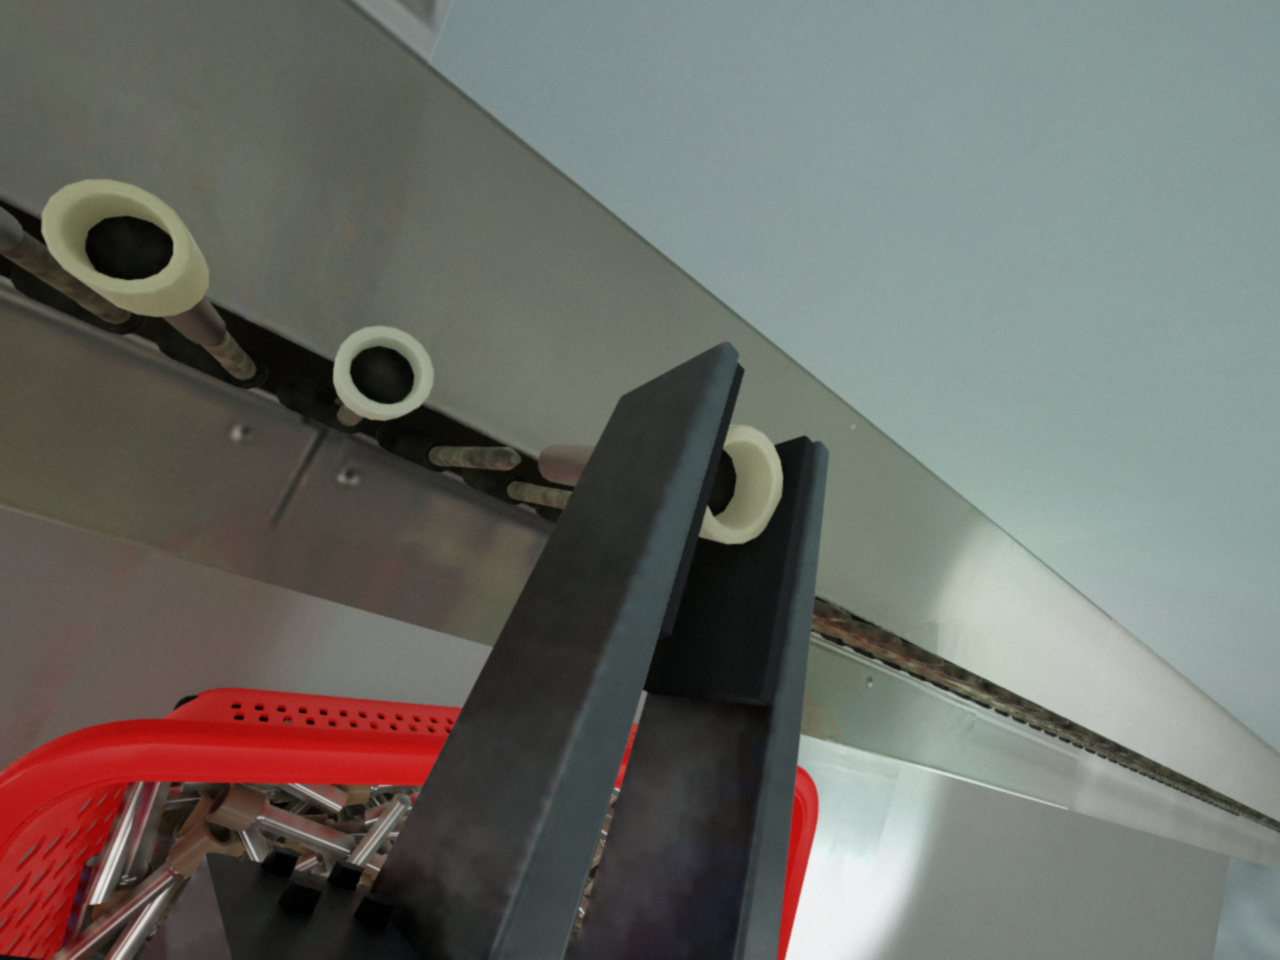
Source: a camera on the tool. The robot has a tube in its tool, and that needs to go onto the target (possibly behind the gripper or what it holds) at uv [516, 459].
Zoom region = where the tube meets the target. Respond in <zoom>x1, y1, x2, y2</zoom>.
<zoom>480, 400, 600, 520</zoom>
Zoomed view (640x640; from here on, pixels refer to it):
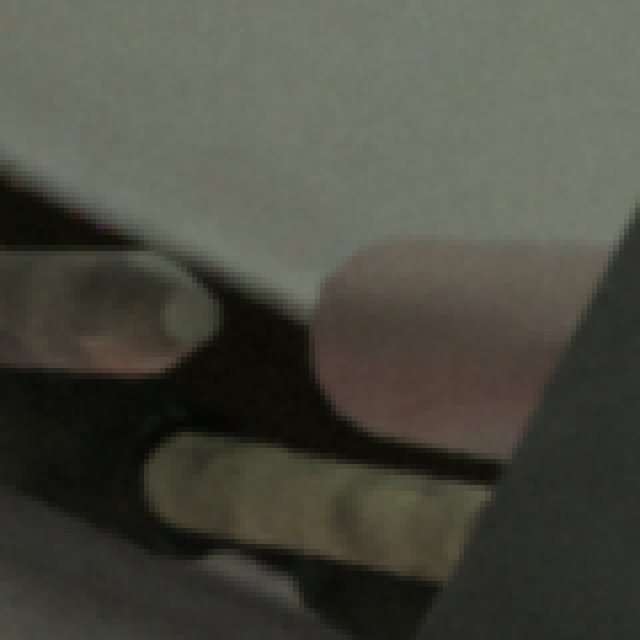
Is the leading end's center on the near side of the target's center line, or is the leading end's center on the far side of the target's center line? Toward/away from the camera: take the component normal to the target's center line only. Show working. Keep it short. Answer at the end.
Leading end at [406, 338], target at [192, 315]
Gap along the axis ≈ 28.9 mm
Pushed straight on, it lands at [244, 329]
Its miss has a component of 53.1 px to the far side
Scale that way ≈ 14.4 px/mm
Offset = 53.1 / 14.4 = 3.7 mm
So: Far side
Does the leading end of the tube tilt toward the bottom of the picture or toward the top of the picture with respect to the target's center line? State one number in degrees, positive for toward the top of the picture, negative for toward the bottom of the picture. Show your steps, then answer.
Leading end at [406, 338]
10 mm back along its center line: [474, 346]
If it were straight, that would be at [473, 341]
The difference has a component of 4.4 px toward the bottom of the picture
At about 17.8 px/mm, that's 4.4 / 17.8 = 0.2 mm
Its tail end leans asin(0.2 / 10) = 1° that way, so its leading end points toward the top of the picture
So: 1
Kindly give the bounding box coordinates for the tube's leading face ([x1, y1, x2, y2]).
[308, 237, 500, 438]
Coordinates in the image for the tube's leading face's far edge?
[500, 342]
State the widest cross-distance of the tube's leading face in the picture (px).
205 px
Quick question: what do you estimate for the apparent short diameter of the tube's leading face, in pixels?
189 px
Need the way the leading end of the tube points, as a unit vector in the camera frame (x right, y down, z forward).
[-0.52, -0.07, 0.85]
